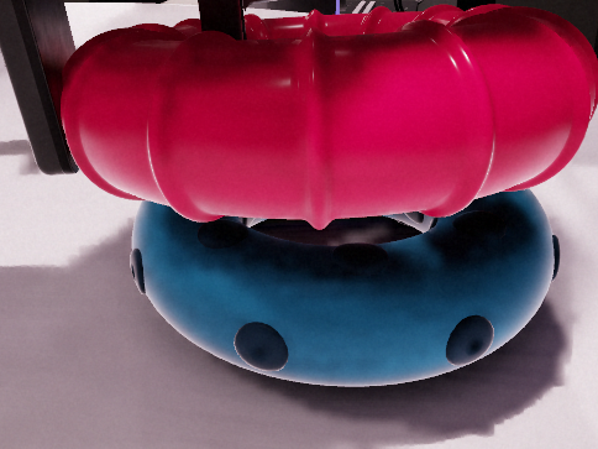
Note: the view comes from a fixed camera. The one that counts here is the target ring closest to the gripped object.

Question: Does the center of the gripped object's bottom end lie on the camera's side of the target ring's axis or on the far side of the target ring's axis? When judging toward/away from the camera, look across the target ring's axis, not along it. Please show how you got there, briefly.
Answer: Leading end at (318, 160), target ring at (336, 171)
Gap along the axis ≈ 11.3 mm
Pushed straight on, it lands at (318, 212)
Its miss has a component of 40.7 px towards the camera
Scale that way ≈ 2.02 px/mm
Offset = 40.7 / 2.02 = 20.1 mm
Answer: Camera's side
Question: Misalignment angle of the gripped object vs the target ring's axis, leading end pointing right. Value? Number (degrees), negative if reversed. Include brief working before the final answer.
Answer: Leading end at (318, 160)
20 mm back along its center line: (315, 56)
If it were straight, that would be at (319, 58)
The difference has a component of 4.1 px left
At about 5.46 px/mm, that's 4.1 / 5.46 = 0.8 mm
Its top leans asin(0.8 / 20) = 2° that way, so its leading end points right
Answer: 2
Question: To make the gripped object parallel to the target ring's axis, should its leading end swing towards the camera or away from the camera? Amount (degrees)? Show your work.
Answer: If it were straight, the gripped object would be seen about 67° from end-on
It's seen about 75° from end-on
Its top leans 75 - 67 = 8° away from the camera, so its leading end points towards the camera
Answer: 8 degrees away
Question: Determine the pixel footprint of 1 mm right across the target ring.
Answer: 4.4
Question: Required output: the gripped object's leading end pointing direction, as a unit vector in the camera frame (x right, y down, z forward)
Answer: [0.06, 0.97, 0.24]
